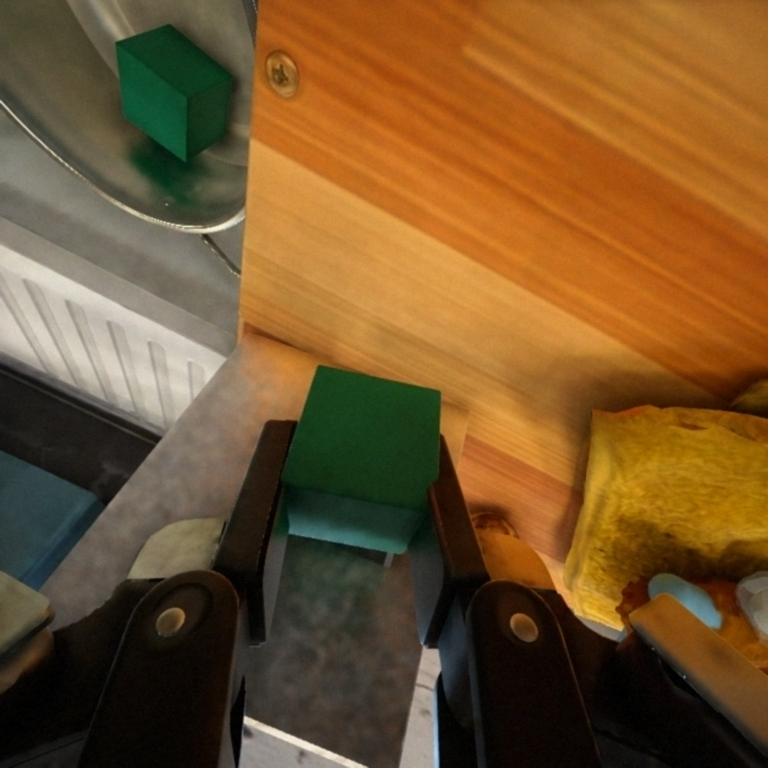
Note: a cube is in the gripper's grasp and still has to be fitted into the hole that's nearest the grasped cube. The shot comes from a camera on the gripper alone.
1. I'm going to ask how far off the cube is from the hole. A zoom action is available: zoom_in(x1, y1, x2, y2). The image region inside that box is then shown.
zoom_in(130, 320, 430, 620)
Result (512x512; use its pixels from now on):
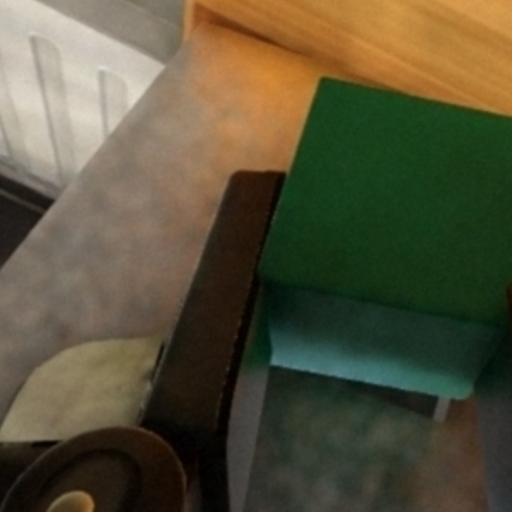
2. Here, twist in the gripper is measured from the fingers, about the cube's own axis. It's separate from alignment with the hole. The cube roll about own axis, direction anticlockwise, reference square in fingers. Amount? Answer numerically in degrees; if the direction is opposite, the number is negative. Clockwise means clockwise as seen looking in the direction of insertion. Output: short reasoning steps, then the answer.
Across its leading end, its midline runs from (289, 266) to (474, 303)
Square in the fingers, that would run from (286, 278) to (474, 291)
So it's rolled about 7° clockwise
So: -7
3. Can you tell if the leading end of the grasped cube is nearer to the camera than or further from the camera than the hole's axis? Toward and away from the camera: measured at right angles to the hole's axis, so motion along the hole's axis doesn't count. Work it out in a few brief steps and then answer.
Leading end at (382, 285), hole at (381, 292)
Gap along the axis ≈ 4.8 mm
Pushed straight in, it lands at (379, 296)
Its miss has a component of 4.6 px nearer to the camera
Scale that way ≈ 6.03 px/mm
Offset = 4.6 / 6.03 = 0.8 mm
So: nearer
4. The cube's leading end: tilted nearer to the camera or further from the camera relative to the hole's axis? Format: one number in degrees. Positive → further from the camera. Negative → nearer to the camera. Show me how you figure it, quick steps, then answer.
Leading end at (382, 285)
20 mm back along its center line: (400, 223)
If it were straight, that would be at (398, 225)
The difference has a component of 2.0 px further from the camera
At about 6.89 px/mm, that's 2.0 / 6.89 = 0.3 mm
Its rear end leans asin(0.3 / 20) = 1° that way, so its leading end points nearer to the camera
So: -1
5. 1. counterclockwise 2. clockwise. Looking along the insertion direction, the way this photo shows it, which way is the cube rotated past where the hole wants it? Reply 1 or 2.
1
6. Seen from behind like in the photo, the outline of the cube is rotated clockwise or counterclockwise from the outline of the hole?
counterclockwise
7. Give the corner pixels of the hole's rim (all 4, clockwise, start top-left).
(330, 185), (493, 244), (443, 423), (249, 349)
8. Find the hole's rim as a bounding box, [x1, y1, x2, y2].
[249, 185, 493, 423]
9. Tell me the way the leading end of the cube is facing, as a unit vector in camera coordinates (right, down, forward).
[-0.18, 0.61, 0.77]
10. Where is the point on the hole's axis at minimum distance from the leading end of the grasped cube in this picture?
(384, 280)
